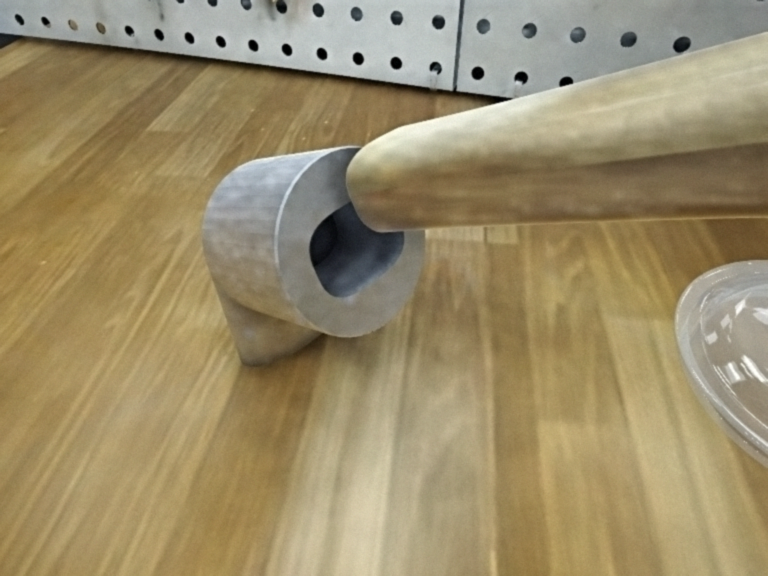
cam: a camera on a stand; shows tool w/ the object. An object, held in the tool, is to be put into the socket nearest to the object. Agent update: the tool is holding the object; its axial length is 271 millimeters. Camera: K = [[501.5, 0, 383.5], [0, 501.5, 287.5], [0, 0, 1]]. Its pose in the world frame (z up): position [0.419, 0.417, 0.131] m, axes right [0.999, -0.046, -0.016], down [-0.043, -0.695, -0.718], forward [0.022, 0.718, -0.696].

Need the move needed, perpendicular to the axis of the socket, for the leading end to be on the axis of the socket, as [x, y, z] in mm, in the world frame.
[-2.7, -9.9, -11.2]

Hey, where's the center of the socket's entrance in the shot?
(360, 244)

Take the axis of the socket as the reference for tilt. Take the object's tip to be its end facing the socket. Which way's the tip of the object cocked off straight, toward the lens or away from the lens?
Away

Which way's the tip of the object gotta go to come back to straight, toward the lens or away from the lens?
Toward

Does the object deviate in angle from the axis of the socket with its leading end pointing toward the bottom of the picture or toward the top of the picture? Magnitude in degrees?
down, 3°

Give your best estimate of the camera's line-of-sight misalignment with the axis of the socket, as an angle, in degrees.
39°

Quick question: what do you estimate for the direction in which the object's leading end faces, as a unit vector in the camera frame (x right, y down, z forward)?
[-0.61, -0.08, 0.79]

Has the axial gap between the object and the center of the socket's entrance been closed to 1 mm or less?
no

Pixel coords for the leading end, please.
(393, 178)

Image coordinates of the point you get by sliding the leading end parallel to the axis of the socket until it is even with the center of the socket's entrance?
(369, 180)

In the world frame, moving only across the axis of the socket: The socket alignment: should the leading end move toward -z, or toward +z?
-z

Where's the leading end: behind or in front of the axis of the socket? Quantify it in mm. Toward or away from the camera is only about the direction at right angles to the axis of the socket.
behind, 2.4 mm

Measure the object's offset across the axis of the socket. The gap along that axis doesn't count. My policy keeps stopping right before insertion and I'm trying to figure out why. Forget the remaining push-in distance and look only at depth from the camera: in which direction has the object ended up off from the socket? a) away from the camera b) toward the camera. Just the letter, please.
a

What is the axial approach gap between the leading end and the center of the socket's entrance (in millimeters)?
8.7 mm

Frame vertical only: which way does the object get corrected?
Toward the bottom

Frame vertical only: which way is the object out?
Toward the top
